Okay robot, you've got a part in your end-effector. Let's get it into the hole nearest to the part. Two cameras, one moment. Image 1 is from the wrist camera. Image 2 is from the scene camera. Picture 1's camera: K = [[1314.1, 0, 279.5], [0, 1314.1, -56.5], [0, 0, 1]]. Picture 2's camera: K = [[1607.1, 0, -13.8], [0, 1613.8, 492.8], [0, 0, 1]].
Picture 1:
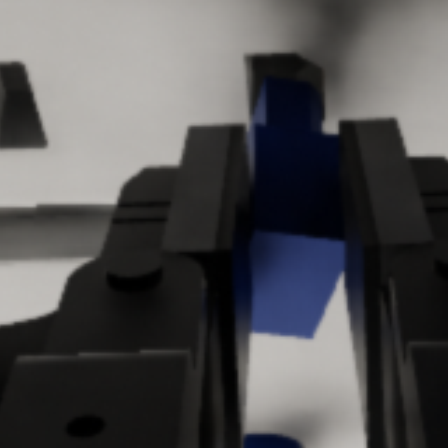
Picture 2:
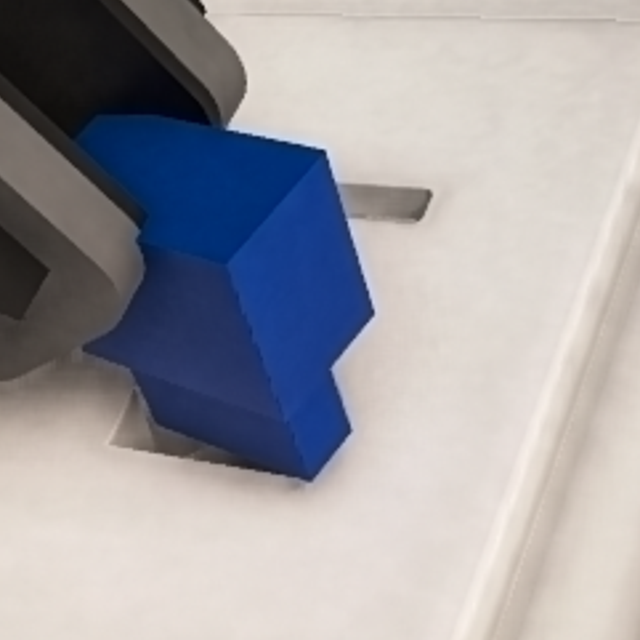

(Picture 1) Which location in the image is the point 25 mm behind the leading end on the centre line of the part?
[284, 279]
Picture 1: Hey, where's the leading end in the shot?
[281, 120]
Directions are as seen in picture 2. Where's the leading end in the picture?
[257, 419]
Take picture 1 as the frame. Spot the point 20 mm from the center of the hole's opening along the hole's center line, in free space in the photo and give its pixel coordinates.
[288, 228]
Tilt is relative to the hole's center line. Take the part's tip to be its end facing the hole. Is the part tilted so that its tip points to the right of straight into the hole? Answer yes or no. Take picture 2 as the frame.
yes
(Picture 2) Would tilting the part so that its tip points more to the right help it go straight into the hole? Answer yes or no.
no
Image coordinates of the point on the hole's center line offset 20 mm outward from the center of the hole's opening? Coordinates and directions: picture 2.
[171, 245]
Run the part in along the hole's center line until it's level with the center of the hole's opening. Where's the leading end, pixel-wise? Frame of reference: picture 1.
[281, 113]
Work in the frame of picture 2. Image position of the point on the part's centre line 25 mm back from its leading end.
[166, 191]
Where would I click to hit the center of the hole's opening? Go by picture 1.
[285, 97]
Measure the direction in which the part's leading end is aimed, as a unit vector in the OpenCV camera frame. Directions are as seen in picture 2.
[0.38, 0.63, 0.67]
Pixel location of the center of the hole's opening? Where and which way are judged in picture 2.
[224, 415]
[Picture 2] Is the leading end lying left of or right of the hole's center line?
Right
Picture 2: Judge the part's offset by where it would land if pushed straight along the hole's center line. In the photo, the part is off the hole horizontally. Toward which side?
The right side
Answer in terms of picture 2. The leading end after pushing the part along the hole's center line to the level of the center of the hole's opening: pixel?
[260, 428]
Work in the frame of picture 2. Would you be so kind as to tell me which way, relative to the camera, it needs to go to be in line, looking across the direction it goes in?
Away from the camera
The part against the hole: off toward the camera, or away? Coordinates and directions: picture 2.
toward the camera
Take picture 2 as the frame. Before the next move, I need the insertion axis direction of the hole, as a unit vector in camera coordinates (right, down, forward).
[0.31, 0.62, 0.72]
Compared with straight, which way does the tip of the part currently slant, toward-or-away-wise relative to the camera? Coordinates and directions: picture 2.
Toward the camera
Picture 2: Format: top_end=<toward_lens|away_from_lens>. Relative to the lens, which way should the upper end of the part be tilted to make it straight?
top_end=toward_lens
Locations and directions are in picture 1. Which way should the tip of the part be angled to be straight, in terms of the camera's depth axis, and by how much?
Toward the camera, 5°
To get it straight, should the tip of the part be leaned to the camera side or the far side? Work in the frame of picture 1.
Lean it 5° to the camera side.
